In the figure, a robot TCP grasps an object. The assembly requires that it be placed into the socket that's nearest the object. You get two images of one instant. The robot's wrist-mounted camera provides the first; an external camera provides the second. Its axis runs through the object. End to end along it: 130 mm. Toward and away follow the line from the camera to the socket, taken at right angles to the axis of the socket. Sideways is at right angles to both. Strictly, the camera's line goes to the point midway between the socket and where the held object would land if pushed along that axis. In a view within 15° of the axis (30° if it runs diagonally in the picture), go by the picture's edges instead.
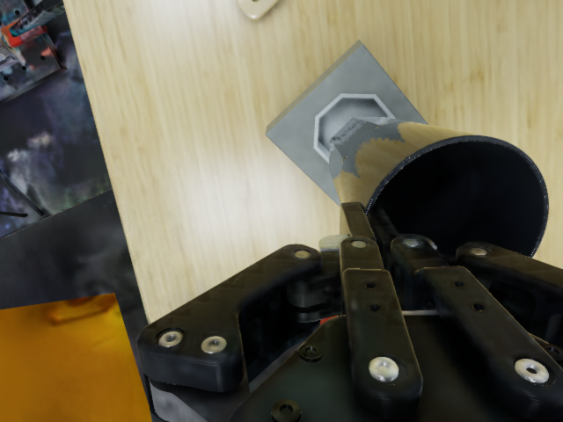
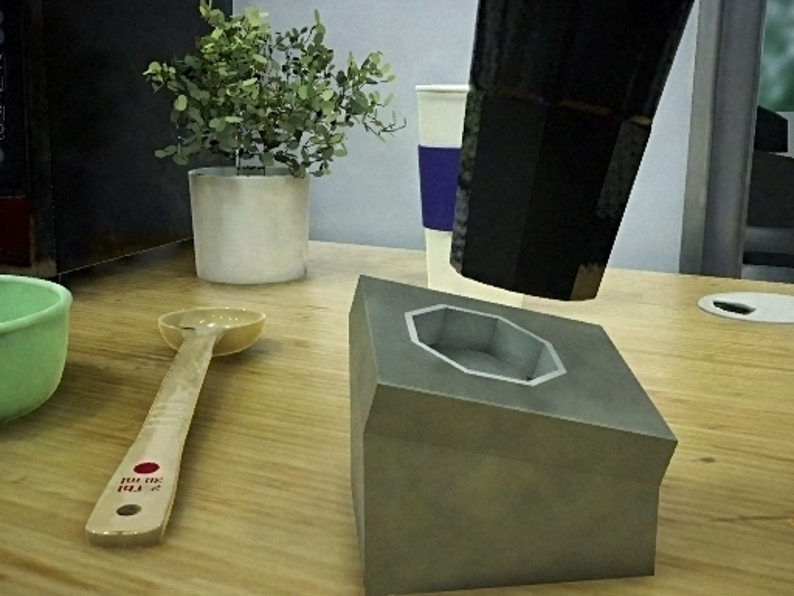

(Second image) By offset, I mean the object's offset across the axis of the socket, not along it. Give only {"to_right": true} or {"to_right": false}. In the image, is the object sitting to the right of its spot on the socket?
{"to_right": true}
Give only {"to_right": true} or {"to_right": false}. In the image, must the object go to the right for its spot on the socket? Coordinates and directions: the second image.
{"to_right": false}
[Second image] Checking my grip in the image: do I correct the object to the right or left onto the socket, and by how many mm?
Left, 5.9 mm
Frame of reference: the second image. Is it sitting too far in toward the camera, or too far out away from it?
Too far out away from it
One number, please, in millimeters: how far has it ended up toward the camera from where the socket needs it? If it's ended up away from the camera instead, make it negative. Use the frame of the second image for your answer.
-2.0 mm
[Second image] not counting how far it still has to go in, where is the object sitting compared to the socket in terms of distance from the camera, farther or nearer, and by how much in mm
farther, 2.0 mm
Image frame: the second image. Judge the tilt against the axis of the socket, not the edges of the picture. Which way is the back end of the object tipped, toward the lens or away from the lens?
Away from the lens
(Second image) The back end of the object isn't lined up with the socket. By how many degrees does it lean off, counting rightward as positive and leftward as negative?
-5°
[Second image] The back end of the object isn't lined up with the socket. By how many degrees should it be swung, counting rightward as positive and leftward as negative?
+5°
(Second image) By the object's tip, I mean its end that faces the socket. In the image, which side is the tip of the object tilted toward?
Right
